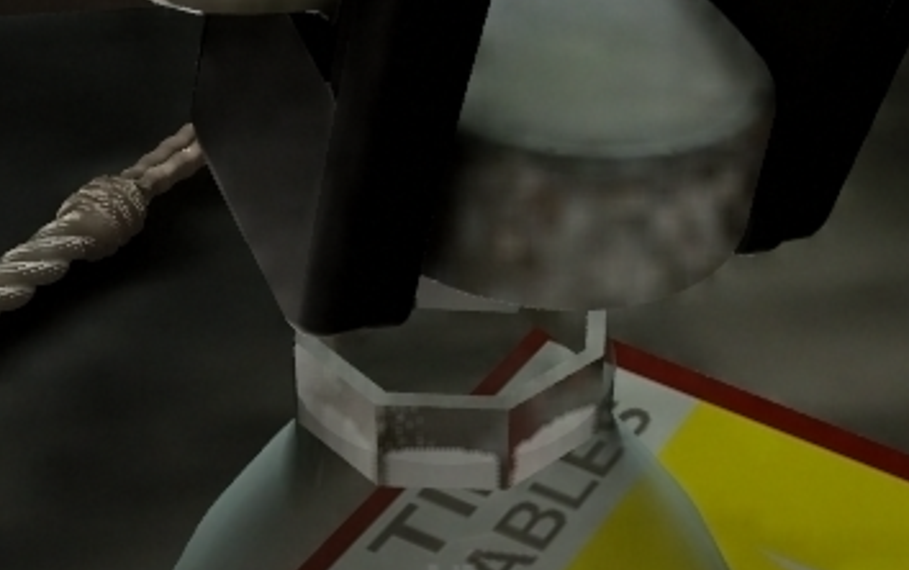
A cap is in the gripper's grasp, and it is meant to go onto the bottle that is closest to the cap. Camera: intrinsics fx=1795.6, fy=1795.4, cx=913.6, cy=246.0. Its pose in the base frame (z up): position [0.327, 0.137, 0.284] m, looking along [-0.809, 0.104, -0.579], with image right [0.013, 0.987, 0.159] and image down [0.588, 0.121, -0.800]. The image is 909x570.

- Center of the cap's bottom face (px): (543, 180)
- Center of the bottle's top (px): (458, 308)
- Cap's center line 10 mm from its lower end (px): (563, 62)
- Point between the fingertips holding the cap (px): (525, 192)
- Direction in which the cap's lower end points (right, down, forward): [-0.26, 0.78, 0.57]
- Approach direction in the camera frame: [-0.16, 0.80, 0.58]
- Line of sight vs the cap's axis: 54.7°
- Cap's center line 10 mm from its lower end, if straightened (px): (549, 59)
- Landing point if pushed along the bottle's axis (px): (535, 353)

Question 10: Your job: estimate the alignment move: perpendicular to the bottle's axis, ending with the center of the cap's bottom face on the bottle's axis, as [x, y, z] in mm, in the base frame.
[-4.4, -6.7, 0.0]

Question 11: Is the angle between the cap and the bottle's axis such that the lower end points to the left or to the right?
Left

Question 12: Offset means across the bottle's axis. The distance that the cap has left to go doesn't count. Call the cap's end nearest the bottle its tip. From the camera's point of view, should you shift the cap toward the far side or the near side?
The far side

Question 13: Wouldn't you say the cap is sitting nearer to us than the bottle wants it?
Yes

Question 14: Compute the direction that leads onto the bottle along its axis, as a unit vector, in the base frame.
[0.00, 0.00, -1.00]

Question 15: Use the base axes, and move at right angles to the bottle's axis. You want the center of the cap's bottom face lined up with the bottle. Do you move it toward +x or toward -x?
-x

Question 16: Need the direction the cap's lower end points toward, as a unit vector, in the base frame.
[0.00, -0.10, -1.00]
